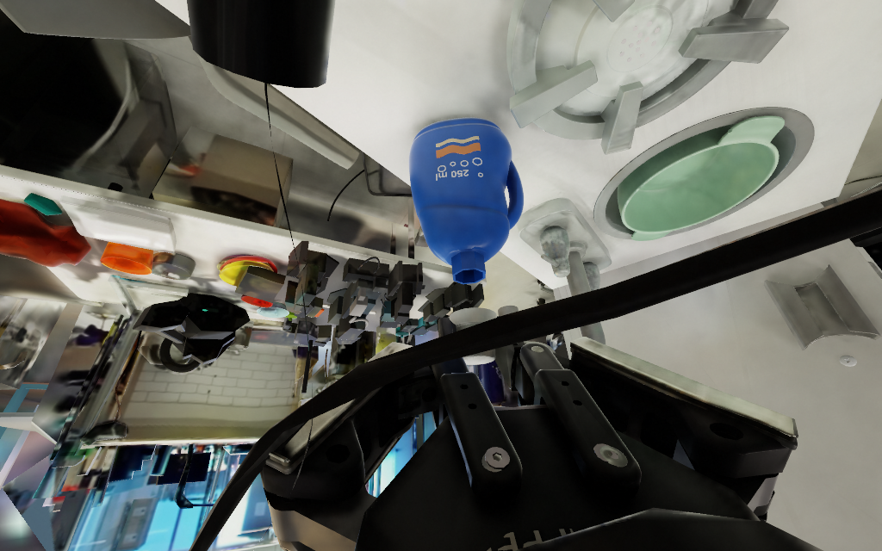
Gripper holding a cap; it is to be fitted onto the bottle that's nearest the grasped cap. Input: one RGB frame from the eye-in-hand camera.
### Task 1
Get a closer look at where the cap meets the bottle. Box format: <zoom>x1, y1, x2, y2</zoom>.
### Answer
<zoom>380, 230, 520, 370</zoom>
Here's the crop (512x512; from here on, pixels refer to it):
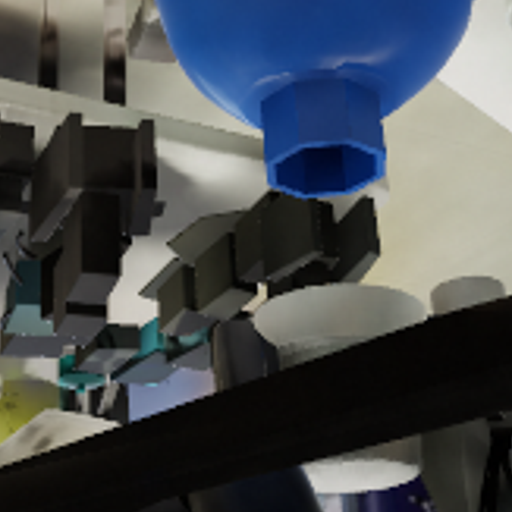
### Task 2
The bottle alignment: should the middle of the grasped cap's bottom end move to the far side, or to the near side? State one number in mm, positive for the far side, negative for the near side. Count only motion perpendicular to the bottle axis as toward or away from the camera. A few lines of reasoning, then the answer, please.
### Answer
Leading end at x=339, y=313, bottle at x=325, y=170
Gap along the axis ≈ 24.7 mm
Pushed straight on, it lands at x=323, y=163
Its miss has a component of 6.8 px to the near side
Scale that way ≈ 2.99 px/mm
Offset = 6.8 / 2.99 = 2.3 mm
Answer: +2.3
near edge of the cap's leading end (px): x=335, y=281
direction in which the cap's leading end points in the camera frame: [-0.04, -0.88, 0.47]
